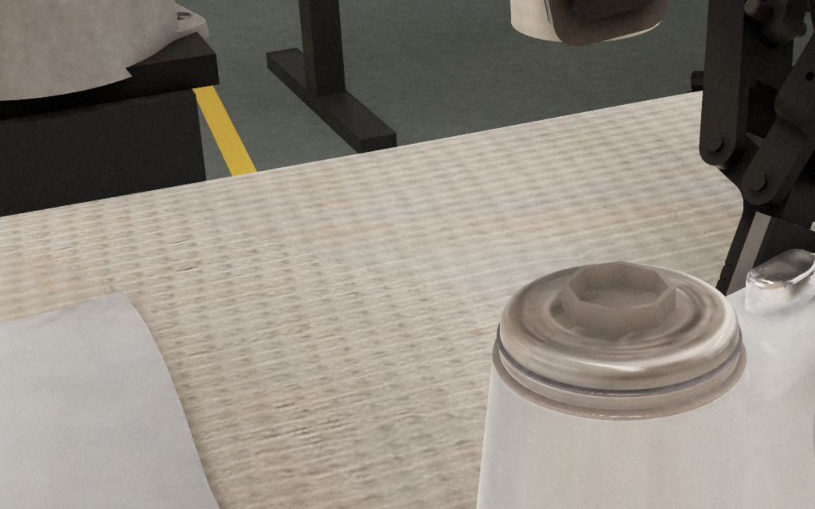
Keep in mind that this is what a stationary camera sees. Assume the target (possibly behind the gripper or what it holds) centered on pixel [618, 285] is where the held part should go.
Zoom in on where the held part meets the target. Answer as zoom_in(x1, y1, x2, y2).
zoom_in(350, 0, 780, 430)
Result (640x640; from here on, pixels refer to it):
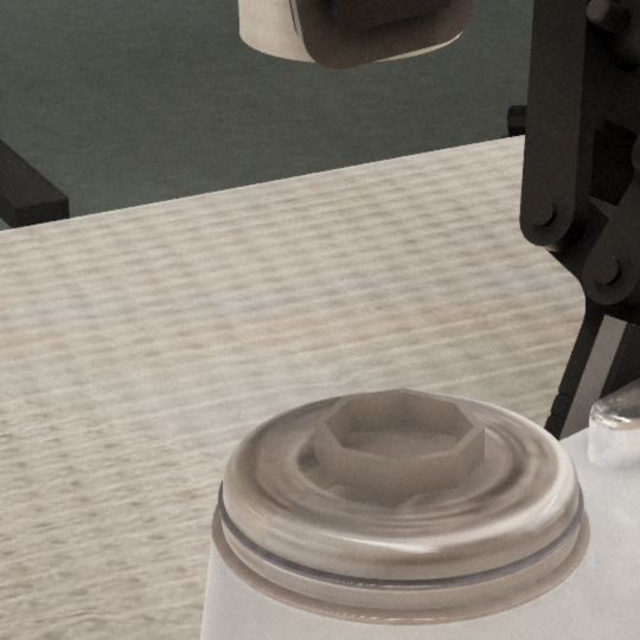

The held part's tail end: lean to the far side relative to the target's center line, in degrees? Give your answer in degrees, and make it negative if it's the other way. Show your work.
If it were straight, the held part would be seen about 73° from end-on
It's seen about 72° from end-on
Its tail end leans 73 - 72 = 1° to the near side, so its lower end points to the far side
Final answer: -1

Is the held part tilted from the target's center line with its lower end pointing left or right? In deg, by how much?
0°
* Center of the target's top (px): (399, 424)
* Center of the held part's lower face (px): (351, 27)
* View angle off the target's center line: 63°
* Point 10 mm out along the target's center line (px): (399, 363)
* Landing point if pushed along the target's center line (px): (353, 429)
